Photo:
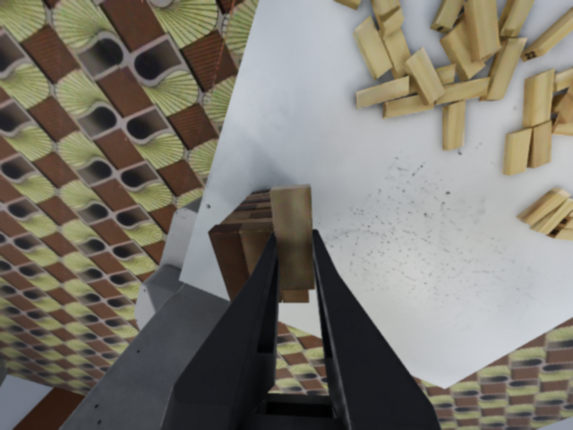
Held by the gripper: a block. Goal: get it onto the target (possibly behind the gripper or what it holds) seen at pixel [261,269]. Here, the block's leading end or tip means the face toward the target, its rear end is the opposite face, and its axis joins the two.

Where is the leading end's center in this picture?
(295, 235)

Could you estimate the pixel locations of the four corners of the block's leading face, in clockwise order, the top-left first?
(272, 186), (310, 183), (314, 277), (282, 278)

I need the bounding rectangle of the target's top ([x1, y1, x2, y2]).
[237, 227, 282, 303]

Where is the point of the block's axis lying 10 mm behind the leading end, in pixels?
(294, 243)

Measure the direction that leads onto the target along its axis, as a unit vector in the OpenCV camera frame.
[0.06, -0.39, 0.92]

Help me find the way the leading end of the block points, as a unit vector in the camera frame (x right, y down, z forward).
[0.07, -0.33, 0.94]

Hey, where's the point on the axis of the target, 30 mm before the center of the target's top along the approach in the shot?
(252, 303)

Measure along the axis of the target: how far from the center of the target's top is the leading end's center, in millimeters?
5 mm

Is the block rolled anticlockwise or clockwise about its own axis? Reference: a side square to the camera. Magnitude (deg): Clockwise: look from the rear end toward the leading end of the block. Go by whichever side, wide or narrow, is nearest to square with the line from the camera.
7 deg anticlockwise

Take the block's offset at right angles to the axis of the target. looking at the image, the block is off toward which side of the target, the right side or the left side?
the right side

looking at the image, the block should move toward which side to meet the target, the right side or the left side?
the left side

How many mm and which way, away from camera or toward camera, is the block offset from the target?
38 mm toward the camera.

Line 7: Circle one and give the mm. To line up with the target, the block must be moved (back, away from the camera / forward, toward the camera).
Back, away from the camera, 38 mm

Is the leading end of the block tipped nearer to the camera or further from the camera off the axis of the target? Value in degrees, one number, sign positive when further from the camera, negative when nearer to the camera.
+4

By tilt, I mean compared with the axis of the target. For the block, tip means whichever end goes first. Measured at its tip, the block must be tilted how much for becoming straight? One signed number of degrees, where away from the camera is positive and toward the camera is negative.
-4°

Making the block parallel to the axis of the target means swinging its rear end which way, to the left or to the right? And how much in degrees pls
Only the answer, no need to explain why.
1 deg right

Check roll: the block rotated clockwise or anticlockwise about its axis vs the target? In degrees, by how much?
1 deg clockwise

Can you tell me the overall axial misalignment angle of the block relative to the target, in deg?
4
